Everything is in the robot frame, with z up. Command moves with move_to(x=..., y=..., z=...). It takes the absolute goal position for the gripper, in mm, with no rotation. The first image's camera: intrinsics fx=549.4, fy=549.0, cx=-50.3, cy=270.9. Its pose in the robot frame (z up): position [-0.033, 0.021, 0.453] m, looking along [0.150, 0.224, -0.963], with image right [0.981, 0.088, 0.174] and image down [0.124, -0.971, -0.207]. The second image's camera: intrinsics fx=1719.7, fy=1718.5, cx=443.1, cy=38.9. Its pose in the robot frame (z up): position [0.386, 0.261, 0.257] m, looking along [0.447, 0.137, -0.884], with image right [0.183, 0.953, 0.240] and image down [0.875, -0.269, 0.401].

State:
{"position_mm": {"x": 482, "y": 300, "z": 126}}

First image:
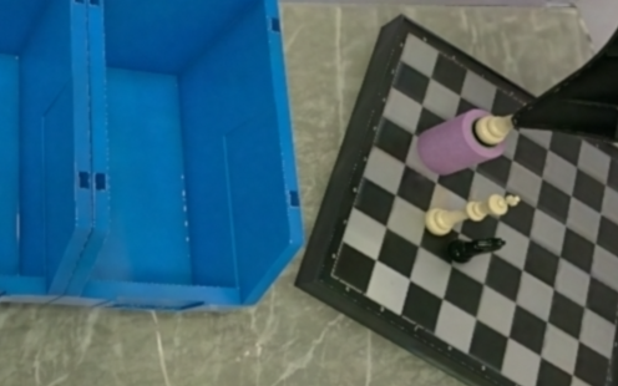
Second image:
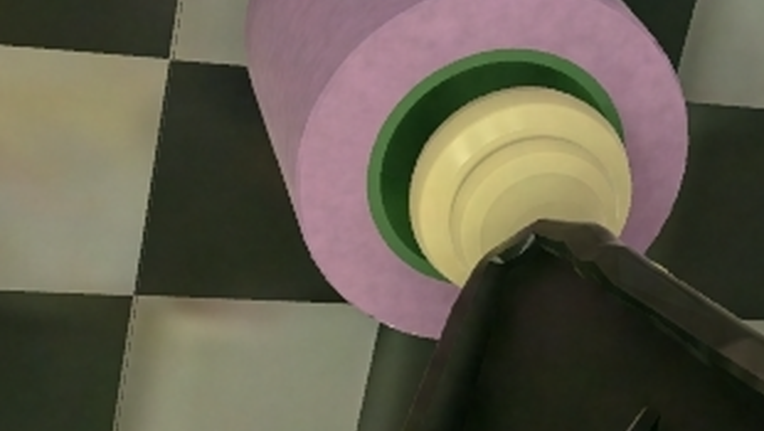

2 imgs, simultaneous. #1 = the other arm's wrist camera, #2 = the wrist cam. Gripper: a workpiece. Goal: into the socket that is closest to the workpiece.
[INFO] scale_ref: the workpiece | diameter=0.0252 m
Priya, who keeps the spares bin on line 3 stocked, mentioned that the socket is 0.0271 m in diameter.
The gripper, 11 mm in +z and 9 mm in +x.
move_to(x=491, y=300, z=137)
